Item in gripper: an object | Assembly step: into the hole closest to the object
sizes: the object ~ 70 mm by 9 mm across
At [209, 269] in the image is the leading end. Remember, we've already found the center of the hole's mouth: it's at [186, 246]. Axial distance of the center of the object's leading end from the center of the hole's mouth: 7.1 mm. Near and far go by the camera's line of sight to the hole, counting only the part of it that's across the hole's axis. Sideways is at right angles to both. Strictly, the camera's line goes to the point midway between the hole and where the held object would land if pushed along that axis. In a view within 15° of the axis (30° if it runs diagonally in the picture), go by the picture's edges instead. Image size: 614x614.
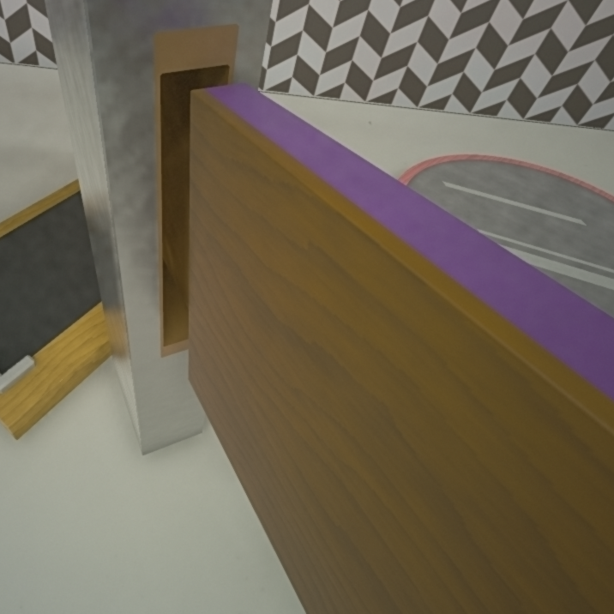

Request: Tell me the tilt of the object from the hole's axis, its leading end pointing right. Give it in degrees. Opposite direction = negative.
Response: -3.7
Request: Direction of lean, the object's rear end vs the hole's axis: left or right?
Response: right
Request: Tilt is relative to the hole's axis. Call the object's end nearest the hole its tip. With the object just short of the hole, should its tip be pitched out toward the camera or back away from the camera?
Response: Out toward the camera
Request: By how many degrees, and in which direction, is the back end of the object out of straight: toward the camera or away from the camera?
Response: 6.2°, toward the camera
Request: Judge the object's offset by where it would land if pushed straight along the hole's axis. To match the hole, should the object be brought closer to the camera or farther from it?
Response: Closer
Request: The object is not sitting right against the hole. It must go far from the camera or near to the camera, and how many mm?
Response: Near to the camera, by 1.0 mm.
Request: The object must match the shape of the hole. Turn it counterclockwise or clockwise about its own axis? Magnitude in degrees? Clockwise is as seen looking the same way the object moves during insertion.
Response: 0.9° counterclockwise
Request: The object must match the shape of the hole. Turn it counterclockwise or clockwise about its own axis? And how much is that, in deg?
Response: 0.9° counterclockwise
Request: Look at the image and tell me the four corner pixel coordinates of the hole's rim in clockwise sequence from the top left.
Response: [160, 73], [229, 64], [200, 335], [163, 346]
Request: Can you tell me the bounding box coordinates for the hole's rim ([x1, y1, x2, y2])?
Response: [160, 64, 229, 346]
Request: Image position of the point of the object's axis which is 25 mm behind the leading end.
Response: [274, 362]
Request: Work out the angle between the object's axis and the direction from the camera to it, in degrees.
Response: 47.3
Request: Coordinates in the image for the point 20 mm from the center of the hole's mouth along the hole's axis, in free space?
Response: [227, 320]
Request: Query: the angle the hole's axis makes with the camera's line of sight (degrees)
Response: 49.3
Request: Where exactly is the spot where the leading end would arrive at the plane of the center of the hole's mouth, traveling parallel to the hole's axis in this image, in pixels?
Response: [195, 245]
